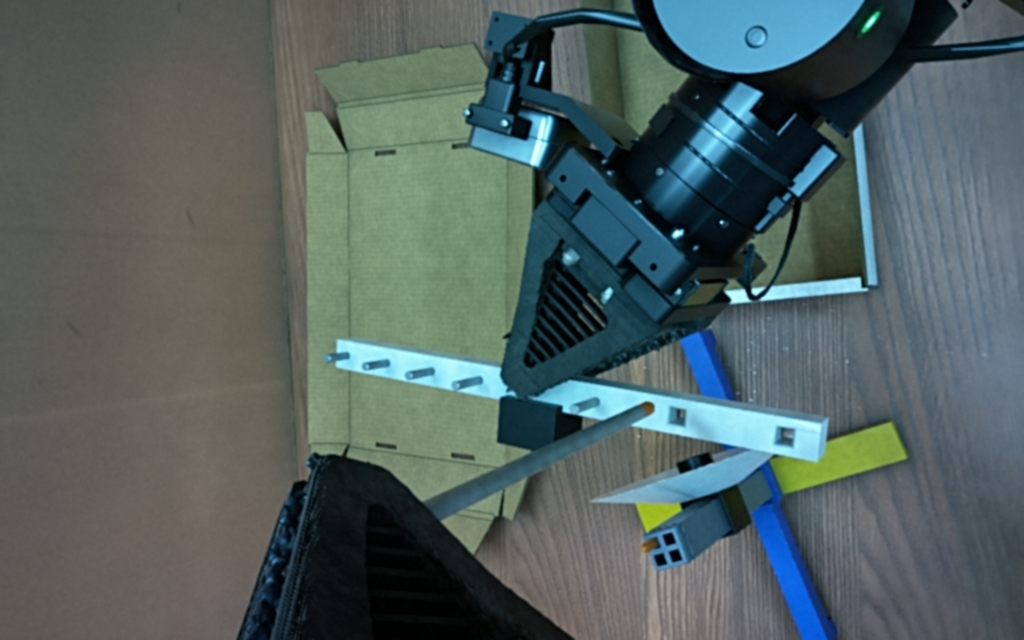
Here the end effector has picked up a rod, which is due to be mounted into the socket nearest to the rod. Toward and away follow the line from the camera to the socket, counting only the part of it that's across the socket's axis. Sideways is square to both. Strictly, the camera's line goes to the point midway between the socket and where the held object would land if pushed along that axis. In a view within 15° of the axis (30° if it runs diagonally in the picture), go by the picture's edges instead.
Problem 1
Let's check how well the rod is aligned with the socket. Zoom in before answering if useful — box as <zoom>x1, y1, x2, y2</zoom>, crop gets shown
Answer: <zoom>600, 340, 700, 440</zoom>
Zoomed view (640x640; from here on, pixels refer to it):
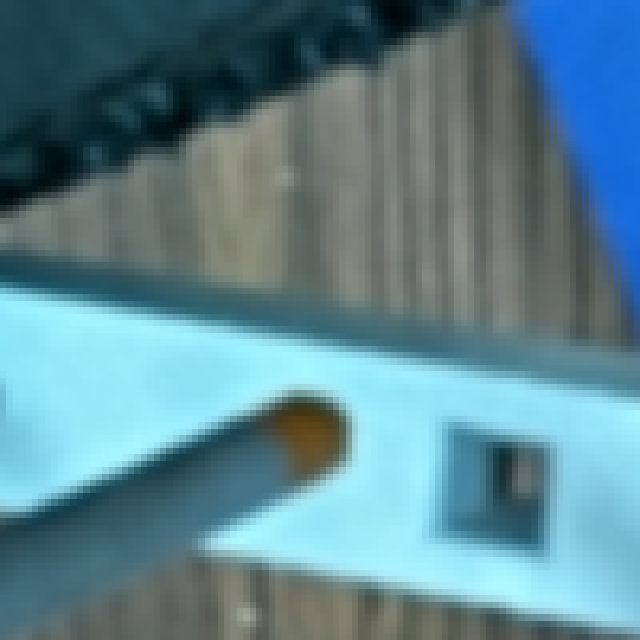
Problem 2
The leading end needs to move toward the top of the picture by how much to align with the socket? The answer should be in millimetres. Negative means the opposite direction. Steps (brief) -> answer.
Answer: Leading end at [332, 425], socket at [491, 491]
Gap along the axis ≈ 22.2 mm
Pushed straight in, it lands at [463, 375]
Its miss has a component of 117.8 px toward the top of the picture
Scale that way ≈ 17.0 px/mm
Offset = 117.8 / 17.0 = 6.9 mm
Final answer: -6.9
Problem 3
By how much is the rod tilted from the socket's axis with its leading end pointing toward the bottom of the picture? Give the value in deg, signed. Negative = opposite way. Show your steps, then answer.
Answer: Leading end at [332, 425]
30 mm back along its center line: [136, 519]
If it were straight, that would be at [125, 503]
The difference has a component of 18.4 px toward the bottom of the picture
At about 19.84 px/mm, that's 18.4 / 19.84 = 0.9 mm
Its back end leans asin(0.9 / 30) = 2° that way, so its leading end points toward the top of the picture
Final answer: -2
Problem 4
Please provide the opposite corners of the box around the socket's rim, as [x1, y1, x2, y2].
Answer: [436, 431, 548, 552]
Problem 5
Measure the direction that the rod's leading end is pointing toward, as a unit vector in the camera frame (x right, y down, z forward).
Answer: [0.49, -0.07, 0.87]
